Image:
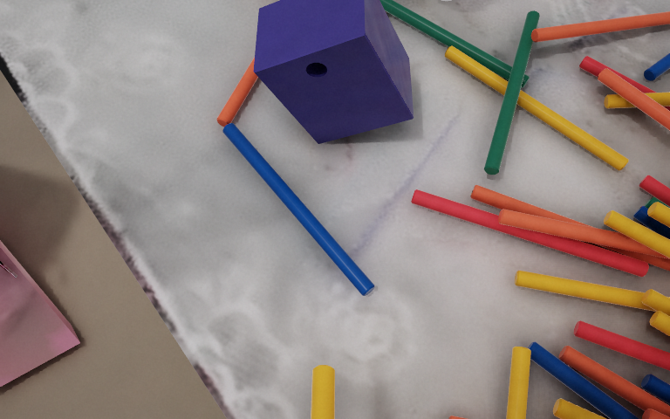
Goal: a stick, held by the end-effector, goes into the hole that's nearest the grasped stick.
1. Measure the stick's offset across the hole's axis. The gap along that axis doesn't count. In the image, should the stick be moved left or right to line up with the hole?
Left

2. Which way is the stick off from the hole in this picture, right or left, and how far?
Right, 3.0 mm

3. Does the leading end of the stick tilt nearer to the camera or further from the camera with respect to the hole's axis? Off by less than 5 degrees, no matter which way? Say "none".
Further

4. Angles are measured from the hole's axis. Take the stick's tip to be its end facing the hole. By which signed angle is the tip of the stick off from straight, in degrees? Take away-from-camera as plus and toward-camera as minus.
+13.4°

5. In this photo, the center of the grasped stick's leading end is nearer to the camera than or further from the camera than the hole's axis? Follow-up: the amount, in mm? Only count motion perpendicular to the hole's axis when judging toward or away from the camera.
0.3 mm nearer

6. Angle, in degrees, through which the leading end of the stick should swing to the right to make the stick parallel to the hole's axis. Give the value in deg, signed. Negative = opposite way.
-0.7
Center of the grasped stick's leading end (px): (323, 368)
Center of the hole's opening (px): (316, 70)
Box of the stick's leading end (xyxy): [312, 363, 335, 373]
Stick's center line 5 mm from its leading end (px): (323, 391)
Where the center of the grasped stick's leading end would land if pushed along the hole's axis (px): (327, 69)
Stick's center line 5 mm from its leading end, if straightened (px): (323, 392)
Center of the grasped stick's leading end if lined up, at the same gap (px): (309, 368)
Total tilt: 13.4 degrees
